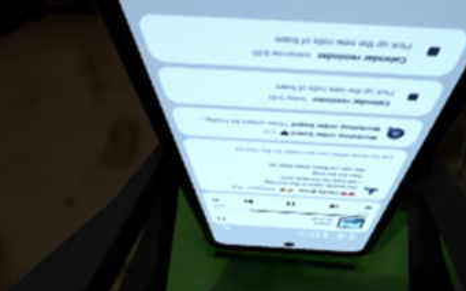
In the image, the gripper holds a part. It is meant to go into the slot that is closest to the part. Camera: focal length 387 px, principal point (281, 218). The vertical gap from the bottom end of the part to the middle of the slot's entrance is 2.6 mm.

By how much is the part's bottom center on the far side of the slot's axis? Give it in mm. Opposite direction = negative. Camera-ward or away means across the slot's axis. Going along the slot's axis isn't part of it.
3
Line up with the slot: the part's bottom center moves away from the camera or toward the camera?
toward
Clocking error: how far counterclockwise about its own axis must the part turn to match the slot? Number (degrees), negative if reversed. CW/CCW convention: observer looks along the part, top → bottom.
-1.1
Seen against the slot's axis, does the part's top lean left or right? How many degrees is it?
3.4° left
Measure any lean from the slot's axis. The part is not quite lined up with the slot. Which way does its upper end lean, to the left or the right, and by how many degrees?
To the left, 3.4°
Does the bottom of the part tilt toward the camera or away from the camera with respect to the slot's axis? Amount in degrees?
0.1° toward
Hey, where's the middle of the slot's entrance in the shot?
(288, 252)
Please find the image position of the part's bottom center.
(288, 244)
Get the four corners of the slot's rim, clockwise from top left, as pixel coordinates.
(208, 232), (368, 247), (368, 272), (204, 256)
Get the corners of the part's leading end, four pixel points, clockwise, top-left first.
(223, 230), (355, 238), (355, 259), (221, 251)
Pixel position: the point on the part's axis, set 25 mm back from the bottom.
(290, 224)
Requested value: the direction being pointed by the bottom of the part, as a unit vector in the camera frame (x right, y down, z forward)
[0.00, 0.42, 0.91]
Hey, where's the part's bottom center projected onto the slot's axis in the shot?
(288, 250)
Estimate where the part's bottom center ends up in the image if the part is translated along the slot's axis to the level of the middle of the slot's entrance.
(288, 246)
